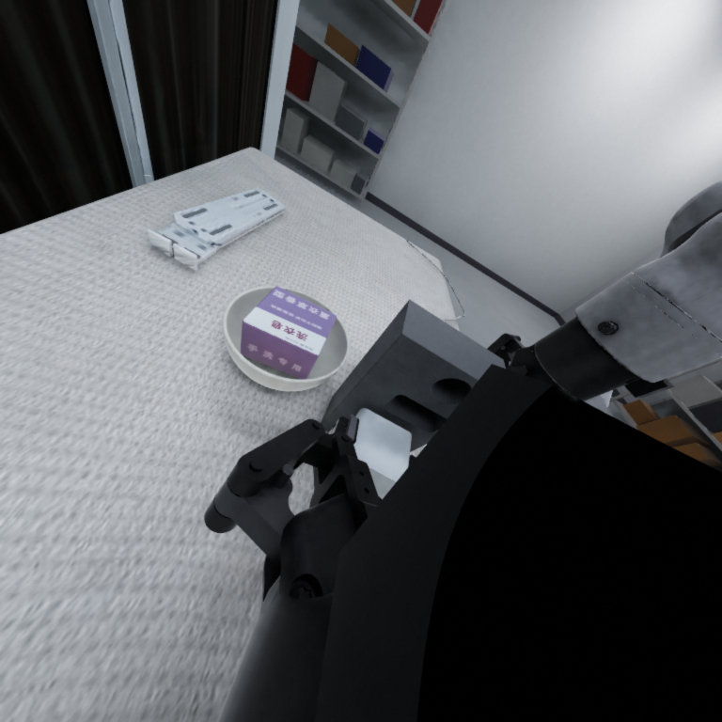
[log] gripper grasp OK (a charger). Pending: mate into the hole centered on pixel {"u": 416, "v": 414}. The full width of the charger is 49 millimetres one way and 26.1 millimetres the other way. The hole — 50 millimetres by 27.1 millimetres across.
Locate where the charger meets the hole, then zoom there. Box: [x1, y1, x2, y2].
[270, 340, 480, 550]
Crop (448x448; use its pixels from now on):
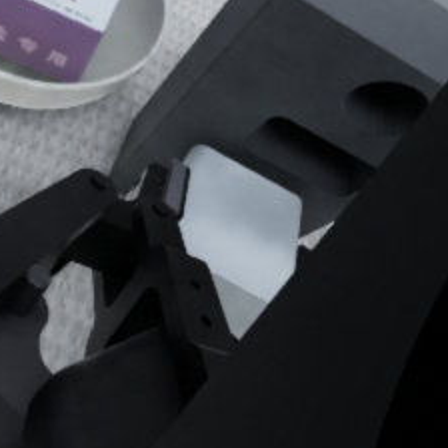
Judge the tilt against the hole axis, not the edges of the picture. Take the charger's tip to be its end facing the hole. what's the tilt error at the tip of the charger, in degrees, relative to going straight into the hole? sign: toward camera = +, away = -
-14.8°
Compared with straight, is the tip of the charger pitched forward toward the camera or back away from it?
The tip is pitched back away from the camera.
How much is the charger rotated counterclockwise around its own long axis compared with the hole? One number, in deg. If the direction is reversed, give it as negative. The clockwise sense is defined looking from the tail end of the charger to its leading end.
+7.4
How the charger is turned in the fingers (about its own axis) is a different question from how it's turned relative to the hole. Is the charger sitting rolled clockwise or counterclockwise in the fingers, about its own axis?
counterclockwise
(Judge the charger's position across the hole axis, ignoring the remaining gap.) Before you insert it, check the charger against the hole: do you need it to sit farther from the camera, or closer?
Closer
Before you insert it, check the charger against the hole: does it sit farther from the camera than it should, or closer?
Farther
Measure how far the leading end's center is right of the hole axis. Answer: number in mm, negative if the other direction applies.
-26.2
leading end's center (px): x=237, y=189
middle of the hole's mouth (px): x=311, y=159
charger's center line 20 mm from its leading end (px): x=226, y=228
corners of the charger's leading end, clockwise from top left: x=196, y=139, x=307, y=200, x=275, y=237, x=171, y=180
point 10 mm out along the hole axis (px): x=308, y=181
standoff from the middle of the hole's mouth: 9.4 mm
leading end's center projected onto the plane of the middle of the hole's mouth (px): x=241, y=170
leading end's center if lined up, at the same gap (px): x=308, y=180
